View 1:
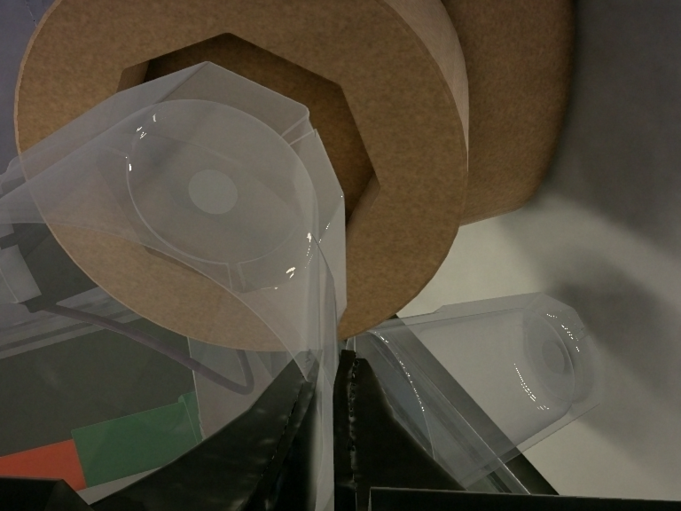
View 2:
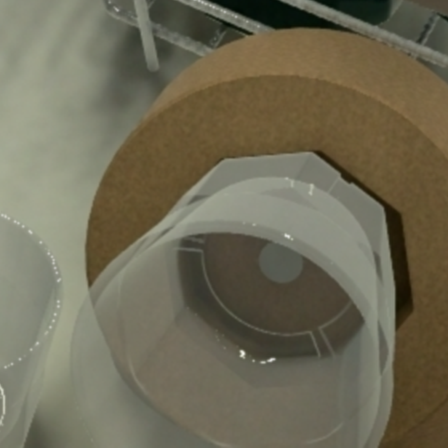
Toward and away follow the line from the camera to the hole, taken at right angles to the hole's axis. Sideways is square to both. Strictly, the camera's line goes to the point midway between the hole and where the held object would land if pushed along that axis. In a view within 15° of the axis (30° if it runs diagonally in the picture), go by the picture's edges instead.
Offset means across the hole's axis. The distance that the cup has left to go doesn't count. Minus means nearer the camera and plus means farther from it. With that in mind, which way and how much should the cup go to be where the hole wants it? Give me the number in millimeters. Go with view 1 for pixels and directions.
-4 mm
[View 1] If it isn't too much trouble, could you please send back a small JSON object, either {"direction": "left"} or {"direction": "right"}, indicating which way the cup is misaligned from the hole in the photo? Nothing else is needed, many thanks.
{"direction": "left"}
